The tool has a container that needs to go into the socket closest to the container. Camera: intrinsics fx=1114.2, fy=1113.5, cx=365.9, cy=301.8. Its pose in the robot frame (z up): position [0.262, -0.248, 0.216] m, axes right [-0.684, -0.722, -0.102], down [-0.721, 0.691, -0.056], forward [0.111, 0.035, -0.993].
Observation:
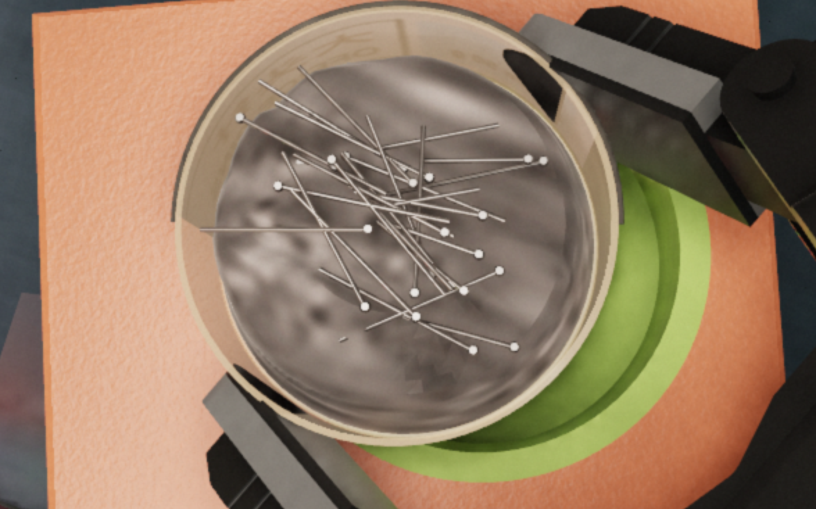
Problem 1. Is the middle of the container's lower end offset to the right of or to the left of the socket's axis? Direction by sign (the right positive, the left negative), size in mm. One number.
-11.0

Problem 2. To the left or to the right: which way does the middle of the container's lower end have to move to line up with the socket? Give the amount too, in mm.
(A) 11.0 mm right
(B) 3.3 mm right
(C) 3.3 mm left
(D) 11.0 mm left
A

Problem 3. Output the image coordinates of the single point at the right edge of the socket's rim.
(680, 251)

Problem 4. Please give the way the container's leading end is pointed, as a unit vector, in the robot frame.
[-0.03, 0.02, -1.00]

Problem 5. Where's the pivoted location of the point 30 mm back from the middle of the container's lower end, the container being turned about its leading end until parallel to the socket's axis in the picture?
(389, 222)

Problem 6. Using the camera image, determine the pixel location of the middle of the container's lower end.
(405, 247)

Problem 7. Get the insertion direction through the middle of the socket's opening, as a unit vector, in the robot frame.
[0.00, 0.00, -1.00]

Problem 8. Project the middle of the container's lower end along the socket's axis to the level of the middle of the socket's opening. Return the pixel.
(407, 251)

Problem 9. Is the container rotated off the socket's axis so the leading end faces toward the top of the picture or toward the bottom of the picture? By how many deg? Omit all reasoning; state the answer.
Down, 2°

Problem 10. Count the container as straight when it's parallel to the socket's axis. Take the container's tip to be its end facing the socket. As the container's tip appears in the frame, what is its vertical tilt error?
Tip tilted down

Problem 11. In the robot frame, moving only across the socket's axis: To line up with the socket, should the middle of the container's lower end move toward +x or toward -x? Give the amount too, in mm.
-x, 8.0 mm

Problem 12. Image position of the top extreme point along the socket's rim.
(476, 58)

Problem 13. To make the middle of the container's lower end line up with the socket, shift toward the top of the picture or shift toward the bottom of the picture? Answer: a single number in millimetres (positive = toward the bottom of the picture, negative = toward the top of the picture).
0.5

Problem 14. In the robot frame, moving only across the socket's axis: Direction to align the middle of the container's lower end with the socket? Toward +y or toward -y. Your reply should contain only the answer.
-y

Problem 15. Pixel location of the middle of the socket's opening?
(478, 253)

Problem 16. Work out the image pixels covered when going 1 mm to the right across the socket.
6.5

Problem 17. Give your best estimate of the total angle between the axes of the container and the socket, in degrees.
2°
